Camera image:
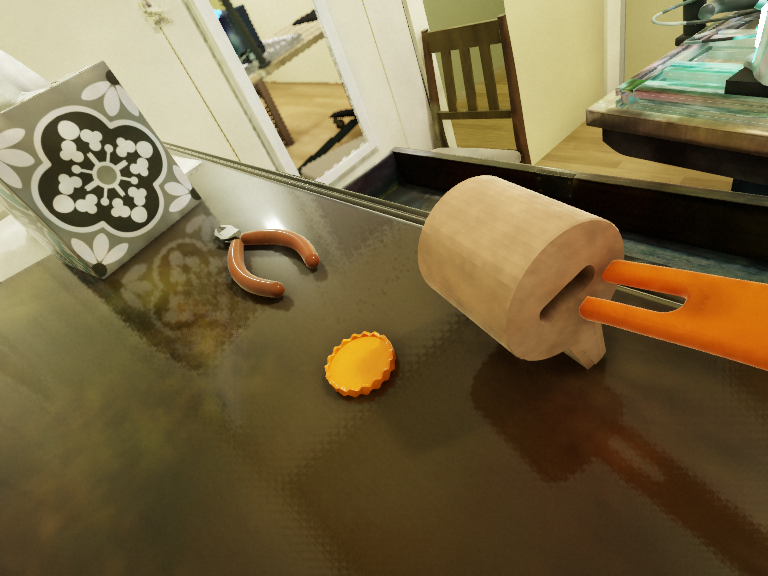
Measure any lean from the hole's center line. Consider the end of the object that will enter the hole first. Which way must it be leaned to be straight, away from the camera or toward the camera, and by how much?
Toward the camera, 7°
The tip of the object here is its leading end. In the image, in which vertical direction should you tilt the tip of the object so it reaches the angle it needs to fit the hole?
Up
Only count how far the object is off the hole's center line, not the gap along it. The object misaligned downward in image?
No
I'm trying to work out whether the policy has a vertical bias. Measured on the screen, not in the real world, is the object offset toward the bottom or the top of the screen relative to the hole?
Top
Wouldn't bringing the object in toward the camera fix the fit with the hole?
Yes
